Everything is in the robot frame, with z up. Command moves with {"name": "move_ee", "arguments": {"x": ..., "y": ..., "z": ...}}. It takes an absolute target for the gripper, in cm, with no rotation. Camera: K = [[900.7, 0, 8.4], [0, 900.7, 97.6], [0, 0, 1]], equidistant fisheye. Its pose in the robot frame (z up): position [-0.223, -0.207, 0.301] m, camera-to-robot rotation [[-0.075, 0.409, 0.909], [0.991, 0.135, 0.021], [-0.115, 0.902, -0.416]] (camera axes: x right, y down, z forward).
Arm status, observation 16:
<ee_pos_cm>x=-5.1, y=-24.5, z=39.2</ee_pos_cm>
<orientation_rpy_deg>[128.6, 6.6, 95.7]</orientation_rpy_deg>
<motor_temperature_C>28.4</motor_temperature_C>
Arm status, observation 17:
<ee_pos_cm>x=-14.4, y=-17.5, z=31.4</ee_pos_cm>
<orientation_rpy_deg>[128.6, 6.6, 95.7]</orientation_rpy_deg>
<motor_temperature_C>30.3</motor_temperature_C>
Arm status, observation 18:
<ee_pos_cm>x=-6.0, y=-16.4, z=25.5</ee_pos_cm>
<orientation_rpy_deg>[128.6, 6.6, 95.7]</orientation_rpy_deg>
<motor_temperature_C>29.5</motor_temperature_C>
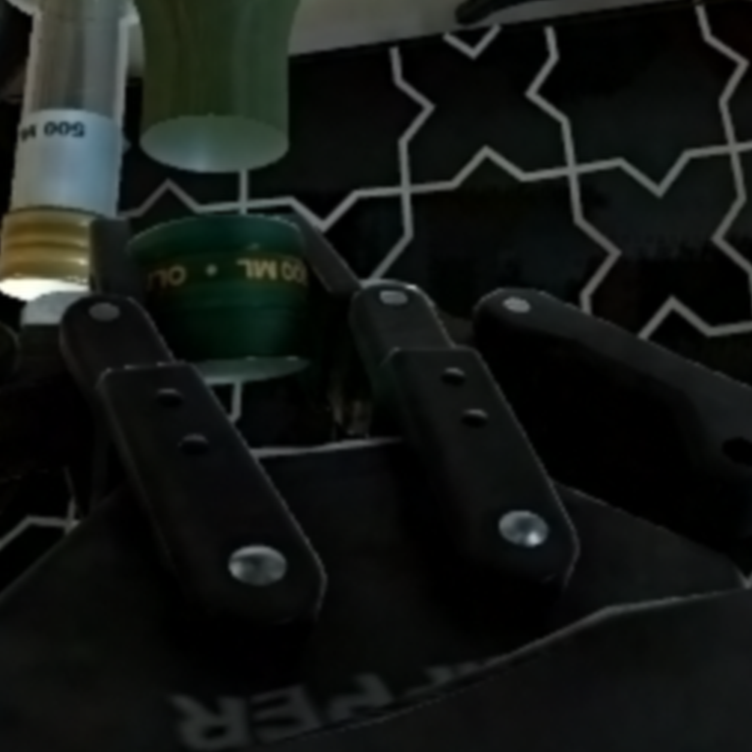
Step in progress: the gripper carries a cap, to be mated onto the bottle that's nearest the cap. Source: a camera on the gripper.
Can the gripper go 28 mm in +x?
{"name": "move_ee", "arguments": {"x": -3.2, "y": -16.4, "z": 25.5}}
